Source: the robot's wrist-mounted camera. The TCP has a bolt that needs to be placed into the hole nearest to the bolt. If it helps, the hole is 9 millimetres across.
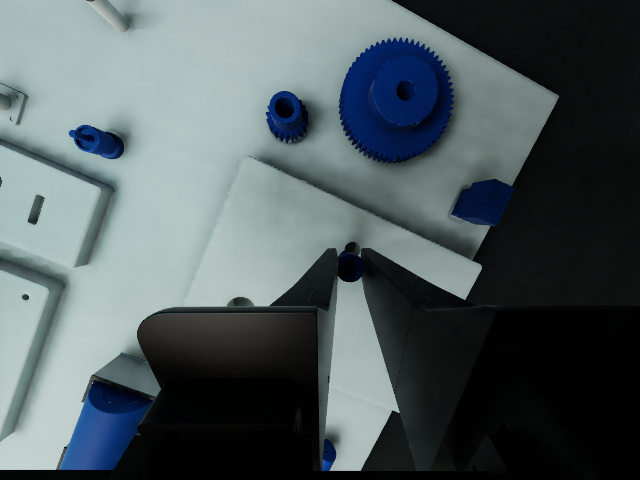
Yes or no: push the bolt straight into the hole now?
No. Tilt the bolt's back end 6° right, pivoting on its leading end. Shift the bolt 3.8 mm right and 4.3 mm toward the top of the picture. Then guide it straight in.
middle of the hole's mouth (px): x=352, y=249
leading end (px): x=346, y=257
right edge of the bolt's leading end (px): x=353, y=257
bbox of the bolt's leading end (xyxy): [338, 250, 353, 264]
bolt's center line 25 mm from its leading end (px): x=349, y=267
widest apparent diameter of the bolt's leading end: 15 px
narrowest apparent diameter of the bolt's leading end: 14 px
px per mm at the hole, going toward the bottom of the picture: 1.7
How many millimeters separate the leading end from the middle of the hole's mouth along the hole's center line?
Can't tell exactly when looking along the axis: about 0 to 12 mm. A look from the side would settle it.
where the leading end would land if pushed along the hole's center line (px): x=345, y=257
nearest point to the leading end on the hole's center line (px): x=353, y=250
